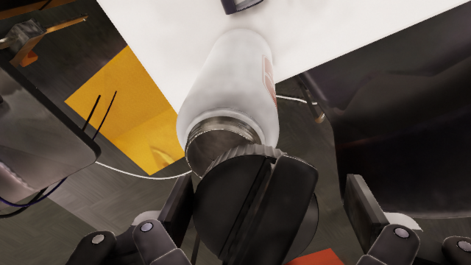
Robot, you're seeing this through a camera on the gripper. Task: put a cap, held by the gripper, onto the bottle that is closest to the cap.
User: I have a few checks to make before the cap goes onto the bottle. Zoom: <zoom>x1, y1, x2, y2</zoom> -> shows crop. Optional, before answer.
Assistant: <zoom>140, 25, 380, 265</zoom>
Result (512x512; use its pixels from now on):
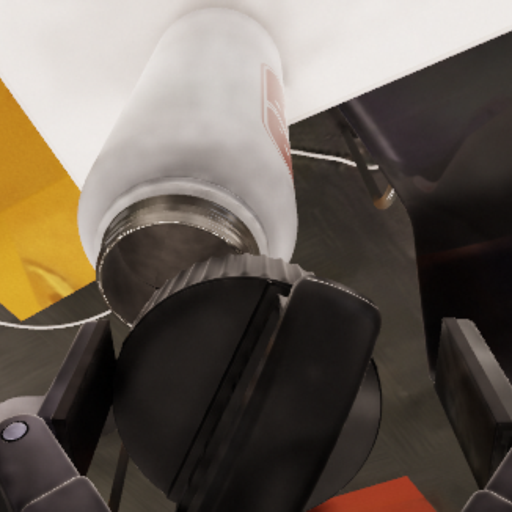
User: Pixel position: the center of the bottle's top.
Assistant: [175, 287]
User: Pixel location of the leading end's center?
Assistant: [245, 364]
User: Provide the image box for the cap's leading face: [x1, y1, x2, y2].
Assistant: [131, 252, 363, 466]
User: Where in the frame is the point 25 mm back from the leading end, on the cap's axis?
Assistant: [243, 409]
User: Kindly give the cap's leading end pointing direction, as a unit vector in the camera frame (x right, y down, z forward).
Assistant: [0.10, -0.21, 0.97]
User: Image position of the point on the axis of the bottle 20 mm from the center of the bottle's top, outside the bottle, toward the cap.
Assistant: [168, 327]
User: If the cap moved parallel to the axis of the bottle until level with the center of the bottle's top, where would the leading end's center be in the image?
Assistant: [247, 281]
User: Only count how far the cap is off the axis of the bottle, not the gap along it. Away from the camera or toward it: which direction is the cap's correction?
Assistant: Away from the camera.
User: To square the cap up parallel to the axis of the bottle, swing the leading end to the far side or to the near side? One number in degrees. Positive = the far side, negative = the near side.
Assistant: -22
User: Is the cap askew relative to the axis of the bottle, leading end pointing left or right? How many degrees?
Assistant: 3° right
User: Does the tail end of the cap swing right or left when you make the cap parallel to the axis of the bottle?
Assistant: right
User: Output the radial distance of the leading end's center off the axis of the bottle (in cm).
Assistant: 2.6
